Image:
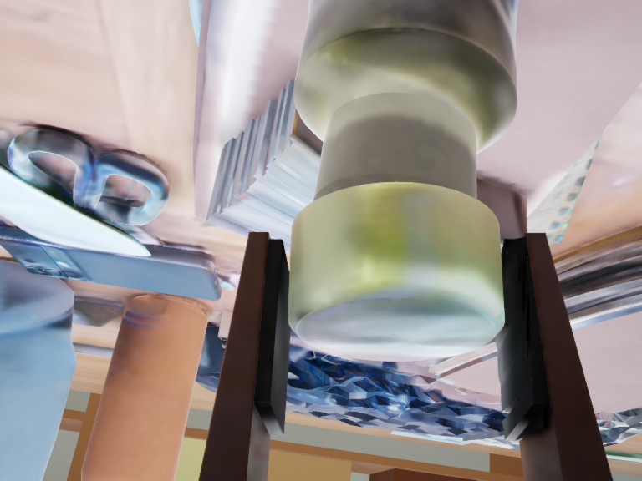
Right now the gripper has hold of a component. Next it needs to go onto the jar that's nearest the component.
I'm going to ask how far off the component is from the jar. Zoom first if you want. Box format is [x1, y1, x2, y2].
[250, 70, 570, 390]
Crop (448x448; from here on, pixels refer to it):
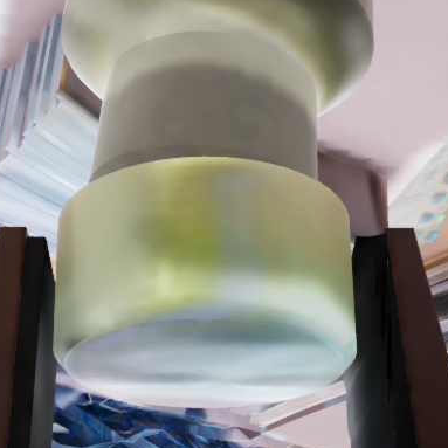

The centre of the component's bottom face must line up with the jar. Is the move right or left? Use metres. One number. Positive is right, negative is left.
-0.001

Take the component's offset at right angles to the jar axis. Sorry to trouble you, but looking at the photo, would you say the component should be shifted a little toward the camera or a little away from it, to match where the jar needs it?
away

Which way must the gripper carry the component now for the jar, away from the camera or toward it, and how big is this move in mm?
Away from the camera, 3 mm.

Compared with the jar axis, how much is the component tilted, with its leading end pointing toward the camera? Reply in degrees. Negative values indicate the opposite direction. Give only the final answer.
-1

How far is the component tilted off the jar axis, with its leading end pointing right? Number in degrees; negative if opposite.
-5

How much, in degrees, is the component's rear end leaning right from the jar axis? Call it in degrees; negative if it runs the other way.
5

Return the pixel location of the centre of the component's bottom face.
(201,234)

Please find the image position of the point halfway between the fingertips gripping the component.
(199,274)

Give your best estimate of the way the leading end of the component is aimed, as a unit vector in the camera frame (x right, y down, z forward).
[0.03, -0.90, 0.44]

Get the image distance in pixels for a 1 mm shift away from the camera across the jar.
2.7

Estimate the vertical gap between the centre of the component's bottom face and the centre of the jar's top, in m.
0.007 m

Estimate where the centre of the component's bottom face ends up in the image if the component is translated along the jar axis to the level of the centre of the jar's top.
(204,197)

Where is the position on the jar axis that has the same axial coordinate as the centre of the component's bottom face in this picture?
(197,241)

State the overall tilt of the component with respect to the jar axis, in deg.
5 deg
